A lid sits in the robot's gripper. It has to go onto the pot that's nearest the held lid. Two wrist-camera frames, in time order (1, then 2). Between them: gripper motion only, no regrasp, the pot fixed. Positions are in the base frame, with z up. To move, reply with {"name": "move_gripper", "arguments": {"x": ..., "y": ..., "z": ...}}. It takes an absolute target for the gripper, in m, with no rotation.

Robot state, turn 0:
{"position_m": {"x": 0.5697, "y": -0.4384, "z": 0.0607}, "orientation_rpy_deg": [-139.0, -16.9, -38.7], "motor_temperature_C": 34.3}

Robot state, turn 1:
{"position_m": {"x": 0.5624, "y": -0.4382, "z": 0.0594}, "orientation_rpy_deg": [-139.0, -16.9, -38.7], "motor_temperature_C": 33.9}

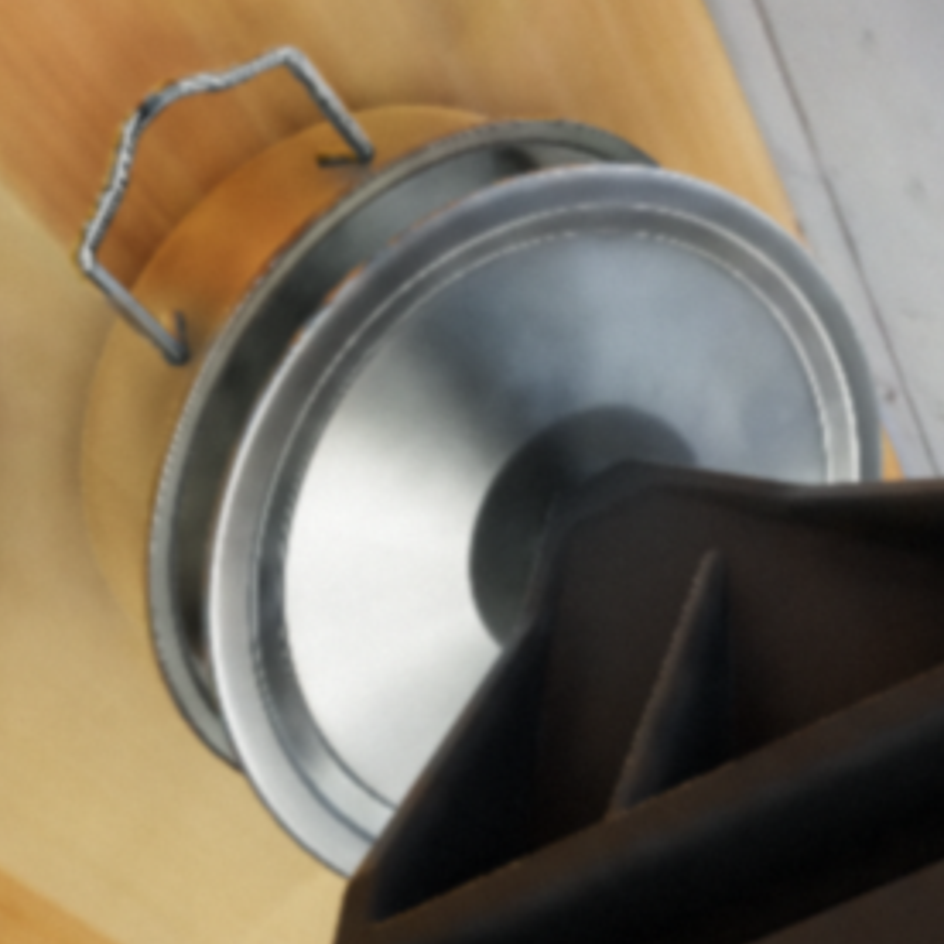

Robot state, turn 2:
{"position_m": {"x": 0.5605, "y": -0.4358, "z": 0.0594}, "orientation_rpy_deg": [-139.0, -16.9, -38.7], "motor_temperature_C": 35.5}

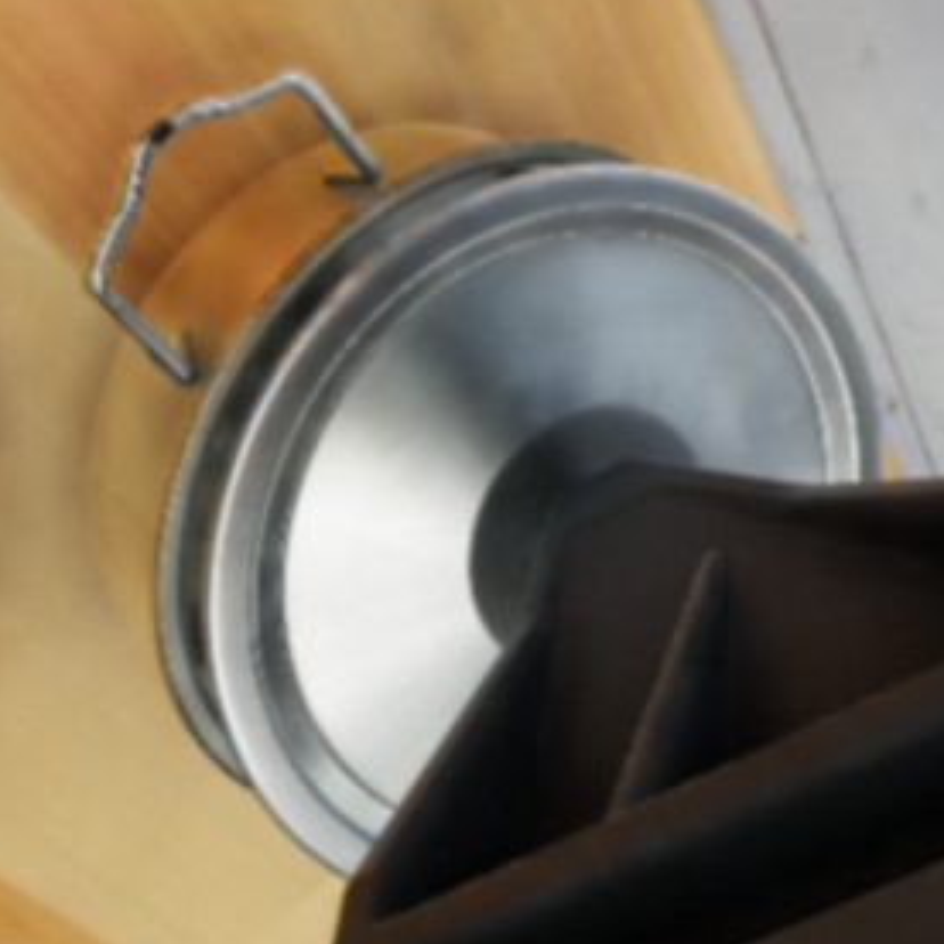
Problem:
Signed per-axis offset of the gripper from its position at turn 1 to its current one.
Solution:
{"x": -0.0019, "y": 0.0024, "z": 0.0000}
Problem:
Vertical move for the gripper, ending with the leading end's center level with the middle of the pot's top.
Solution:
{"name": "move_gripper", "arguments": {"x": 0.5605, "y": -0.4358, "z": 0.0418}}
